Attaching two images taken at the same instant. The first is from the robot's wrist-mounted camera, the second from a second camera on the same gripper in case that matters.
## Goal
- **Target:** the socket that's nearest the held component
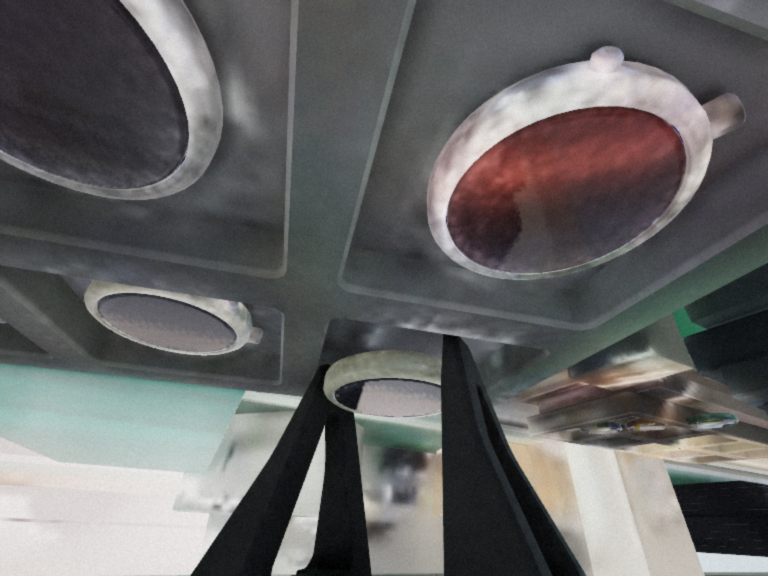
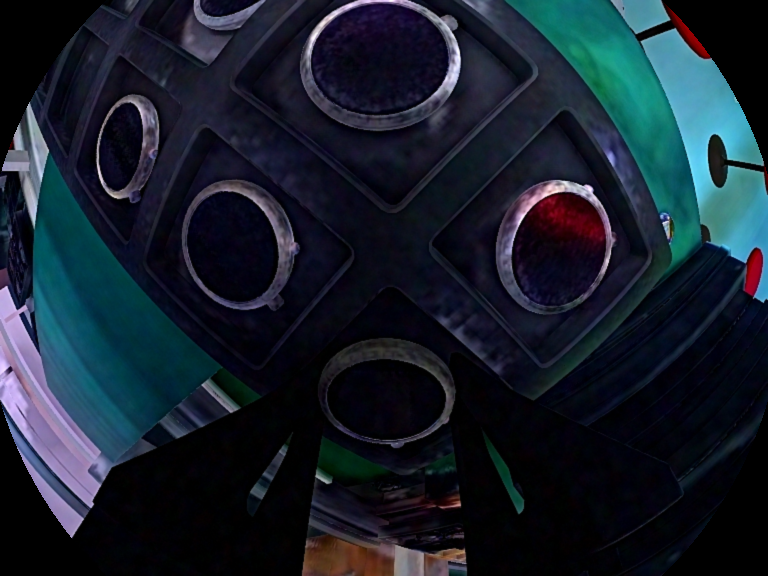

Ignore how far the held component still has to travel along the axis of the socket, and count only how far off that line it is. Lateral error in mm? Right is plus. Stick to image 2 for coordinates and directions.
-4.3 mm
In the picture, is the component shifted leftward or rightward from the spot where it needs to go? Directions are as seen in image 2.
It's shifted leftward.
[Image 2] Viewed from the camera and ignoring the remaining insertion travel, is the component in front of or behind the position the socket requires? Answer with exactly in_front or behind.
in_front
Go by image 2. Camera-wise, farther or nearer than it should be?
Nearer
